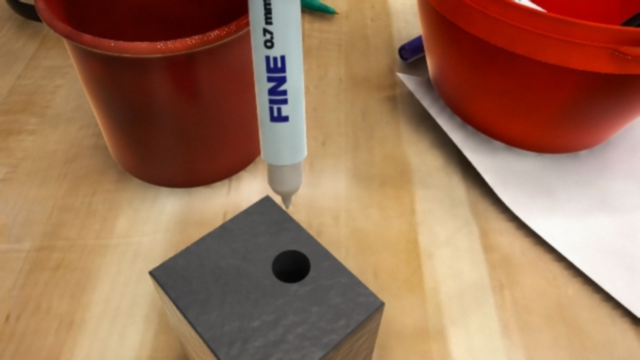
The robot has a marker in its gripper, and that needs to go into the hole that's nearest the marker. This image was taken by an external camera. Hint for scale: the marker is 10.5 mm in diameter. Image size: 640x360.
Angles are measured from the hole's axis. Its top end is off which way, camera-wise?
Away from the camera.
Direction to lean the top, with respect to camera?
Toward the camera.
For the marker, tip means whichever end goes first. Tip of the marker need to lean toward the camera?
No
